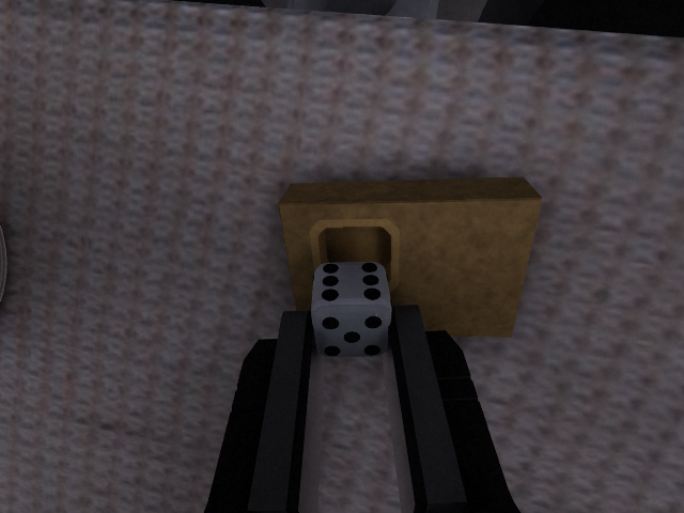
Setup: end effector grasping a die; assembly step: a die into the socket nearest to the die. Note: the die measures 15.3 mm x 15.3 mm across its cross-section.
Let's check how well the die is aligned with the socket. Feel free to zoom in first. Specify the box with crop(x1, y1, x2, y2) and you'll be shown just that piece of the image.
crop(250, 190, 430, 370)
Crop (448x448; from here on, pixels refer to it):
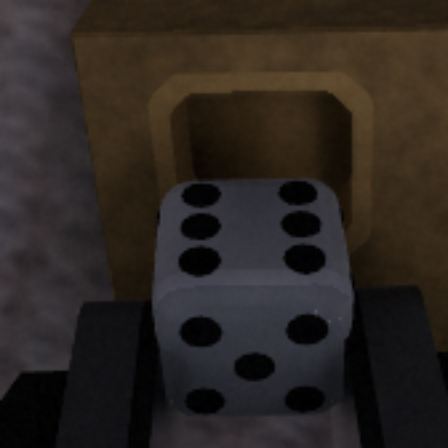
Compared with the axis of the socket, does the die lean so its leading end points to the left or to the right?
Left
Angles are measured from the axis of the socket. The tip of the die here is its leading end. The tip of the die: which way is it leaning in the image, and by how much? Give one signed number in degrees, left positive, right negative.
6.8°
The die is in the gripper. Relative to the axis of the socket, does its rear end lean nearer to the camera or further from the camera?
Further
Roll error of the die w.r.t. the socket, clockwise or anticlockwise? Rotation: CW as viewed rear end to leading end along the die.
Clockwise
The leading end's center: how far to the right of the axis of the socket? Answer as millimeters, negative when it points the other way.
0
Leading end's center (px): (249, 234)
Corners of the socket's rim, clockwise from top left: (166, 92), (351, 90), (351, 243), (183, 242)
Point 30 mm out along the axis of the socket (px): (232, 389)
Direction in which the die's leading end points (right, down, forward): [-0.01, -0.60, 0.80]
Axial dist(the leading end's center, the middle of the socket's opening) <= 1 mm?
No
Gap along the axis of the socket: 11 mm
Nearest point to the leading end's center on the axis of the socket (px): (253, 234)
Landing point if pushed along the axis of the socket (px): (258, 171)
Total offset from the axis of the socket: 0 mm
